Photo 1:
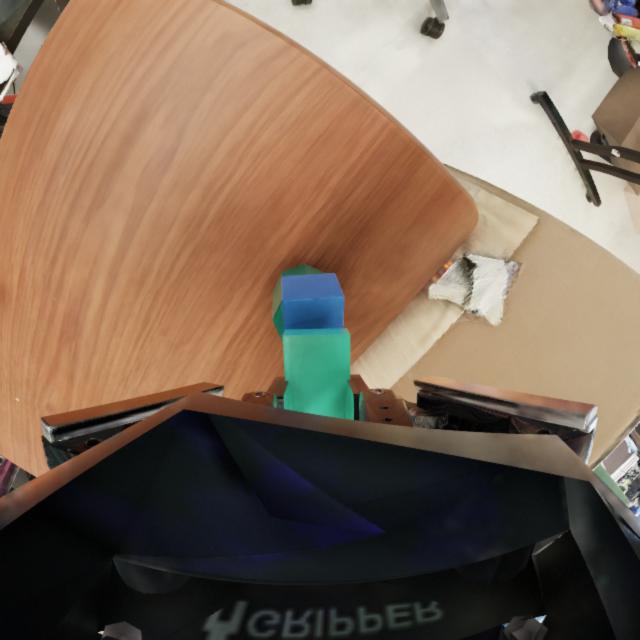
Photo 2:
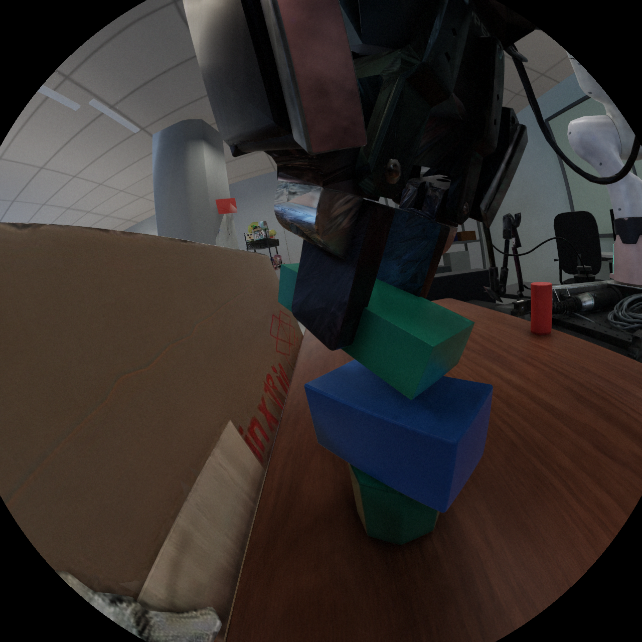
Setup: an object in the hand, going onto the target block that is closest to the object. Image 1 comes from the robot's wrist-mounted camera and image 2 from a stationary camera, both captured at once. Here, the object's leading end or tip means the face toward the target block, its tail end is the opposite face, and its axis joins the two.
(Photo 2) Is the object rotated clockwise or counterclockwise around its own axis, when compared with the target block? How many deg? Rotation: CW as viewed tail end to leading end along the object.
0°
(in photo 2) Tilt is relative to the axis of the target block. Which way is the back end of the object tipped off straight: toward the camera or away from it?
The back end is tipped toward the camera.
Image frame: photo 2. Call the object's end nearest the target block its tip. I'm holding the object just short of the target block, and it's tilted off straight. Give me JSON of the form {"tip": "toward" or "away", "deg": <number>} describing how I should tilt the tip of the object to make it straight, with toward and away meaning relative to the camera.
{"tip": "toward", "deg": 11}
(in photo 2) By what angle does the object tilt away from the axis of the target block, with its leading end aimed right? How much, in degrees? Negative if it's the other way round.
-20
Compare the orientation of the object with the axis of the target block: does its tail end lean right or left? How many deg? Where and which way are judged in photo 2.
20° right
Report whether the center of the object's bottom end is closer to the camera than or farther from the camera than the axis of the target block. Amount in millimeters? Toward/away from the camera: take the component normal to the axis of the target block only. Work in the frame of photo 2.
8 mm farther
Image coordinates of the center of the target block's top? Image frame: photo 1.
[314, 351]
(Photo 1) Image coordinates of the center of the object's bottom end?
[317, 391]
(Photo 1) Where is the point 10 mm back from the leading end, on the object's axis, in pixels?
[317, 399]
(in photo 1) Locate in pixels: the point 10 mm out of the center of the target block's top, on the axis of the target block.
[316, 363]
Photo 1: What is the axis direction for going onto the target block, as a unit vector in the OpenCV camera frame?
[-0.12, -0.50, 0.86]
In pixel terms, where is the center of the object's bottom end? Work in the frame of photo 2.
[361, 330]
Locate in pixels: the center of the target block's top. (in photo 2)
[391, 386]
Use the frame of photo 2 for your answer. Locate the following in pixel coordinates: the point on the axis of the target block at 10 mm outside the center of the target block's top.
[388, 358]
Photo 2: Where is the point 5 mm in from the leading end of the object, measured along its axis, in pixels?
[364, 316]
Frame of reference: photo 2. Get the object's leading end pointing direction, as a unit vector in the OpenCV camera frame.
[-0.14, 0.89, 0.43]
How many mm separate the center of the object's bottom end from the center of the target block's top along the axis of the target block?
18 mm
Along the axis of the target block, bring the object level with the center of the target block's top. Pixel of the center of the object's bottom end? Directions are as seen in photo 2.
[367, 379]
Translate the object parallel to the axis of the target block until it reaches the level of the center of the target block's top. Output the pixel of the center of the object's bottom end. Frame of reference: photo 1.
[313, 368]
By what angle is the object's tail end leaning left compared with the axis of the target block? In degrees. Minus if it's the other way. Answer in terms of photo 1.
3
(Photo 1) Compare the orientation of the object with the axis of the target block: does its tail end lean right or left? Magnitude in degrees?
3° left
